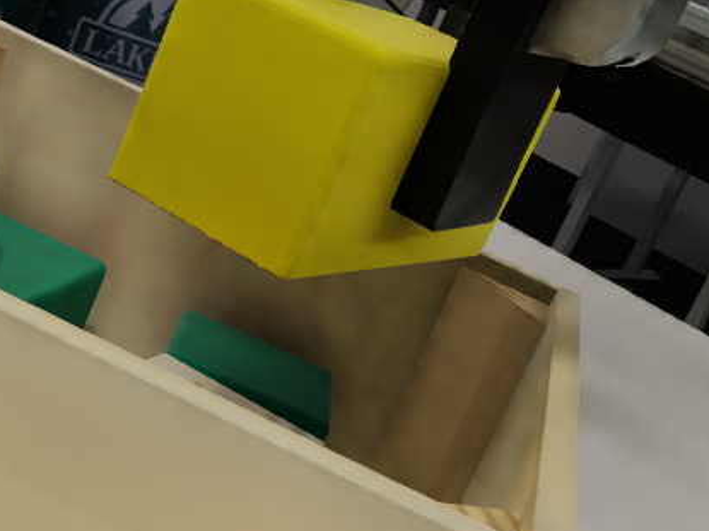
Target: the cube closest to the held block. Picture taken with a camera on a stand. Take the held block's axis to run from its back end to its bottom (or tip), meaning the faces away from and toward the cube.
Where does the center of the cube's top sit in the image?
(206,416)

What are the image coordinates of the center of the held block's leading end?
(312,221)

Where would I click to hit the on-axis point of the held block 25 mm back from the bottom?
(382,52)

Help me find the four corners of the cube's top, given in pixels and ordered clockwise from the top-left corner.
(63,385), (164,349), (333,444), (256,497)

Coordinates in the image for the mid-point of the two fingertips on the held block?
(340,167)

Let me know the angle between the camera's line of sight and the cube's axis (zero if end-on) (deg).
69°

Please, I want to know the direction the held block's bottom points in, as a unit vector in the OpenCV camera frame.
[-0.38, 0.87, 0.31]

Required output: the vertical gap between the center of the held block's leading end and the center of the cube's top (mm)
32 mm

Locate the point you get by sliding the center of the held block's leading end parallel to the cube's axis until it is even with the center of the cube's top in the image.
(226,418)

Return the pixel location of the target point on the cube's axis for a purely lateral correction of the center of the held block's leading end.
(293,216)

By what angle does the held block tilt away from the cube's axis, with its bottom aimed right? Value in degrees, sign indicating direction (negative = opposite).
1

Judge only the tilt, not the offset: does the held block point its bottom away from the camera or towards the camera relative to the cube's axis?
Away

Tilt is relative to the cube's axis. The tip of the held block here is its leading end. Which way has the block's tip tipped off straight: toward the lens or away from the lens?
Away from the lens, by 2°.

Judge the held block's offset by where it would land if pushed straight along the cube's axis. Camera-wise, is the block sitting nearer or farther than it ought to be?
farther

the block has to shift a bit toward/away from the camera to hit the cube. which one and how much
toward, 2 mm

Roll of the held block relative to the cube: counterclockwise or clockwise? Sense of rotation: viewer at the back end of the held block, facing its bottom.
Clockwise
